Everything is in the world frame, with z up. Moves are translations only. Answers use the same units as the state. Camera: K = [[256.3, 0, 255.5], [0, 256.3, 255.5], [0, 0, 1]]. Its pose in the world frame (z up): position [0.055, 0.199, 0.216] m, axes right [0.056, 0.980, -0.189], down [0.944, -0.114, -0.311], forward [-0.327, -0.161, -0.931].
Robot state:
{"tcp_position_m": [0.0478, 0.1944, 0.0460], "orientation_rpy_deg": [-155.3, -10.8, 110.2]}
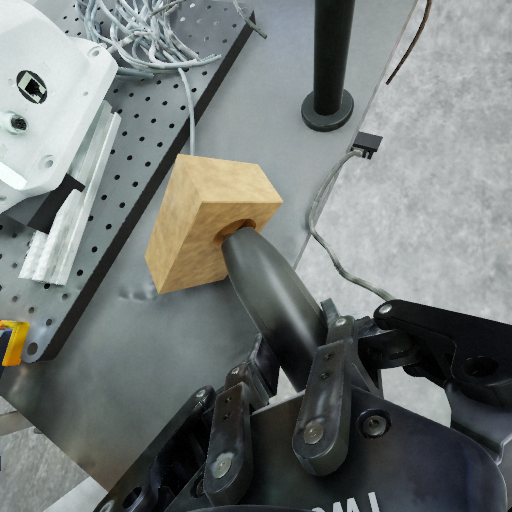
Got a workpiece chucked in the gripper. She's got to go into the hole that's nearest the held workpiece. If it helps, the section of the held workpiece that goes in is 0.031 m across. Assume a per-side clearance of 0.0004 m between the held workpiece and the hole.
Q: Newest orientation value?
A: [-155.3, -10.8, 110.2]
